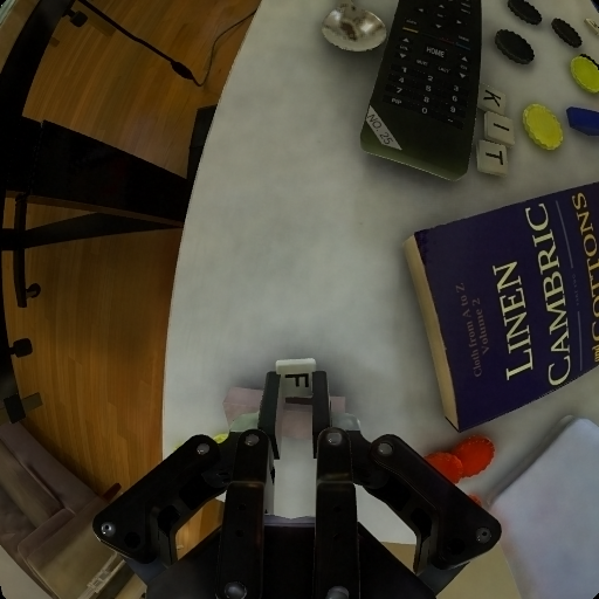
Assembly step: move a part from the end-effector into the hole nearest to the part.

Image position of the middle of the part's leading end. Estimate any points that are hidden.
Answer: (296, 395)
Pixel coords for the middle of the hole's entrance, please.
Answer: (301, 400)
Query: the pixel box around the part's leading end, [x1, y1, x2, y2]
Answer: [277, 391, 316, 398]
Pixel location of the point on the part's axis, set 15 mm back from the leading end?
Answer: (296, 369)
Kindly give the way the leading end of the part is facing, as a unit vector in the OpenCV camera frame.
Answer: [0.03, 0.97, 0.23]
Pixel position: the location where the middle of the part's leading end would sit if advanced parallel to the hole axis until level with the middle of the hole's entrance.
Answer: (297, 408)
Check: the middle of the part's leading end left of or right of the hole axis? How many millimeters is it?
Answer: left, 2 mm
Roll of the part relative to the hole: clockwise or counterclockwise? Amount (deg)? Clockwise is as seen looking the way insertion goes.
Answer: counterclockwise, 14°
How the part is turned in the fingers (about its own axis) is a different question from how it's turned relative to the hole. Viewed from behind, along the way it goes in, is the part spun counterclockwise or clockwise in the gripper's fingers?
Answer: counterclockwise
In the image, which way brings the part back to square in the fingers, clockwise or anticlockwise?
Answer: clockwise
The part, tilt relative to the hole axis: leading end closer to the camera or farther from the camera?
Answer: closer
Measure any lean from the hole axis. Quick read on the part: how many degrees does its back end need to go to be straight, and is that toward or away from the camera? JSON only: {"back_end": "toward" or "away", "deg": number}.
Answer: {"back_end": "toward", "deg": 8}
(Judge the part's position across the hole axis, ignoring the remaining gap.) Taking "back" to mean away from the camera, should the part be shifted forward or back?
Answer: back
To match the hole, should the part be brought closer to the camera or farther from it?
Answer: Farther
